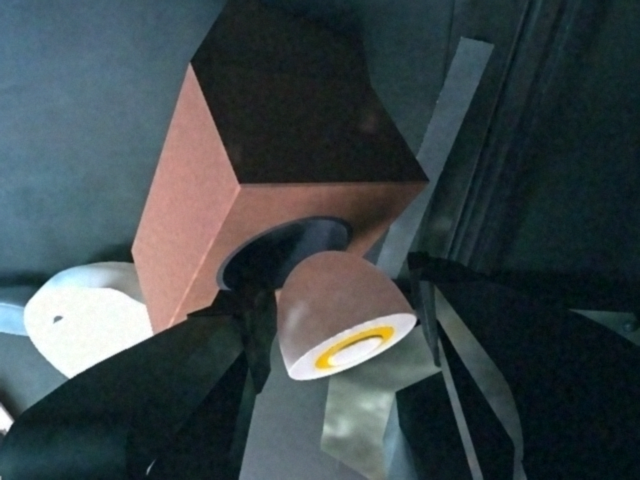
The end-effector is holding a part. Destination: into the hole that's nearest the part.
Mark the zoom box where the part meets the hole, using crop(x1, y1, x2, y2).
crop(180, 110, 460, 390)
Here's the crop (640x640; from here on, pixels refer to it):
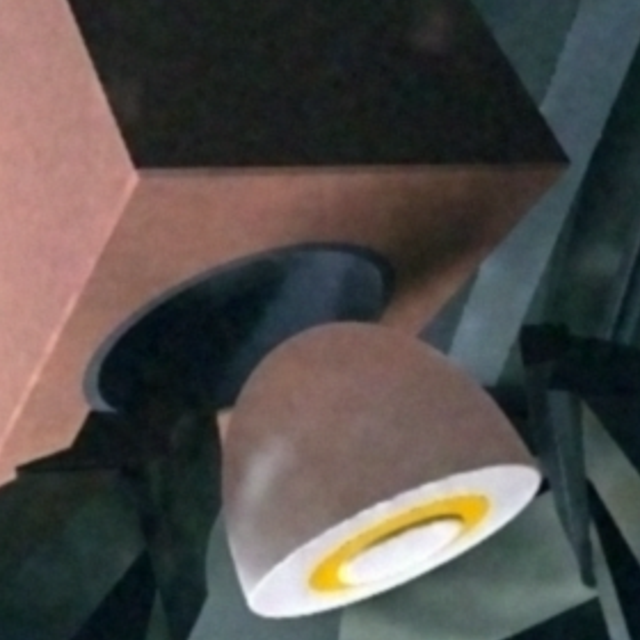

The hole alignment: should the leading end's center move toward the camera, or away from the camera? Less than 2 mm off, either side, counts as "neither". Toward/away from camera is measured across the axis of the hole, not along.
neither

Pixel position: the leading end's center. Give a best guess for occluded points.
[305, 342]

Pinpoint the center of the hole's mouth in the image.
[244, 341]

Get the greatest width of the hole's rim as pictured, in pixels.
305

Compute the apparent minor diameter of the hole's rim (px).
128

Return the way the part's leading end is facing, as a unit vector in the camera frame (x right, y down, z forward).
[-0.38, -0.81, 0.45]

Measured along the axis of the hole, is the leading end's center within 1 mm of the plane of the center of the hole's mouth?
no

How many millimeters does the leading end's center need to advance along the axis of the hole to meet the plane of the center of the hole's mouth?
3.6 mm

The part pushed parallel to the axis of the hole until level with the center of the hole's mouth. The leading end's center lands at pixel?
[294, 319]
